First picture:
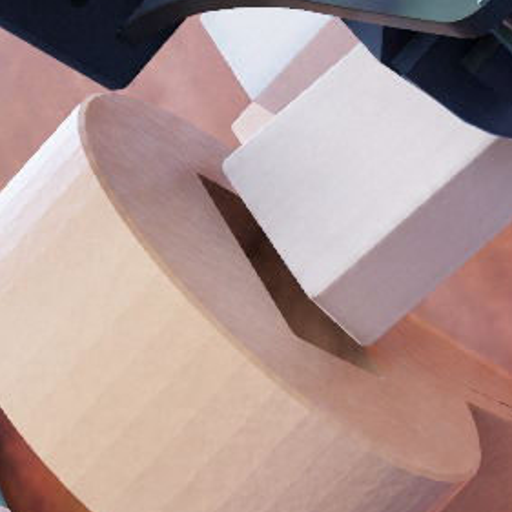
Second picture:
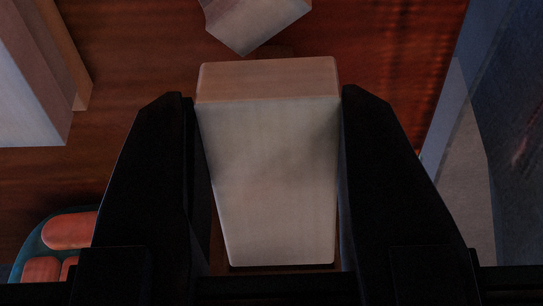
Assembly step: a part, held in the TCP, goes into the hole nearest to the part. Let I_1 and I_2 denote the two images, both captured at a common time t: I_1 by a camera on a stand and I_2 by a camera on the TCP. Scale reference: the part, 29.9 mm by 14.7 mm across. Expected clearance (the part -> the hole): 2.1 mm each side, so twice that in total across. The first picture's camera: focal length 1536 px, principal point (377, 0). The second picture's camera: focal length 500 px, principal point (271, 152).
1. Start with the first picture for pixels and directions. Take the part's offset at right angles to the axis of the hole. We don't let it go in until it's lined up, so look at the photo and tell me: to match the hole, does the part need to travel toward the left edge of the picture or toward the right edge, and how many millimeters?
Toward the right edge, 1.4 mm
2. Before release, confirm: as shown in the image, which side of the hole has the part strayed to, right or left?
Left
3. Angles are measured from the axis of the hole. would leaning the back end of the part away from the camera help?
no
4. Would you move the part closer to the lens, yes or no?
No
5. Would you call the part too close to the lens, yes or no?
Yes
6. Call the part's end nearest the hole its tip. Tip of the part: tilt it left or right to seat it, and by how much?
Right by 6°
